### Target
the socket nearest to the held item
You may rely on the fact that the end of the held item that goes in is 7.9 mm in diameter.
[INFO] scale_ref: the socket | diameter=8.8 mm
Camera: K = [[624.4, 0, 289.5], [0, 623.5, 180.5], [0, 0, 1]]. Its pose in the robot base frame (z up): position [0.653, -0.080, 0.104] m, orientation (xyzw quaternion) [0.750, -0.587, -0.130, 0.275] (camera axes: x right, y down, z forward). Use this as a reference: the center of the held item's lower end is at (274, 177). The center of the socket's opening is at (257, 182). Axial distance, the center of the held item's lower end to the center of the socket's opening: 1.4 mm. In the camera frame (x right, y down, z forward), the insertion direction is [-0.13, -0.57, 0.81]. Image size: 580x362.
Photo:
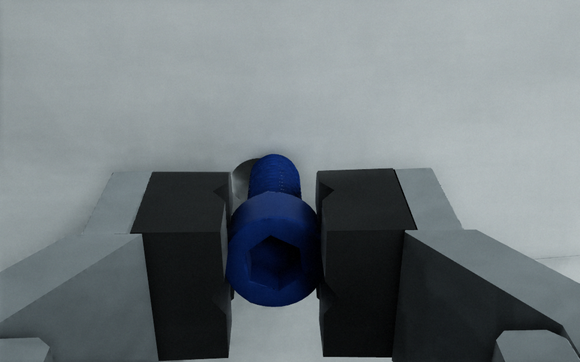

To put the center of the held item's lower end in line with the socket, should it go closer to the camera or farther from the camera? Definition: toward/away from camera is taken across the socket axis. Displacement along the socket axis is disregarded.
Farther

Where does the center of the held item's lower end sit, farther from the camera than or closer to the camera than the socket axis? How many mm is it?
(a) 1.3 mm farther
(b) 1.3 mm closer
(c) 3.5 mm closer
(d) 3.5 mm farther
b

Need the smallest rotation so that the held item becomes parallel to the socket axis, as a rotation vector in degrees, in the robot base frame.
[9, -10, 0]

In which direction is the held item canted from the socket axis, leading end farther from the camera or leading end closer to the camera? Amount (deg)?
13° farther

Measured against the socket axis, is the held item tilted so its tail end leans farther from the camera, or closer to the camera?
Closer

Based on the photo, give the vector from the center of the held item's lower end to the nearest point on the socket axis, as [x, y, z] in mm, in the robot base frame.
[-2.3, 2.1, 0.0]

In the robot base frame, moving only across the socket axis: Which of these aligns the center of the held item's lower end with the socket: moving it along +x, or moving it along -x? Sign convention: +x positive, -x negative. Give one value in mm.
-2.3

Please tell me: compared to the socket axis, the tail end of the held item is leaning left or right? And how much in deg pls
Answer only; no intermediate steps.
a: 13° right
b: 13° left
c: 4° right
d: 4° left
d

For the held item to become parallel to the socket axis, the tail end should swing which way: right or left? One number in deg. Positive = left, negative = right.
-4

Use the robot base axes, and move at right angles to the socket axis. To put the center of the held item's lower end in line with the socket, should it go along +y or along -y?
+y

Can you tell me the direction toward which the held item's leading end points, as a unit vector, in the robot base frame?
[-0.18, -0.16, -0.97]
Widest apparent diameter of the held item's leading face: 50 px
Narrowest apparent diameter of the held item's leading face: 46 px
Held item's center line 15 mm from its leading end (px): (274, 217)
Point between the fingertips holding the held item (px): (274, 211)
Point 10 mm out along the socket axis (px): (263, 219)
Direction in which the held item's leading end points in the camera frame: [-0.02, -0.38, 0.93]
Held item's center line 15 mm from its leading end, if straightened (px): (286, 237)
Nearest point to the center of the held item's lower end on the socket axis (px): (258, 186)
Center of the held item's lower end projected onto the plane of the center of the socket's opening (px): (273, 172)
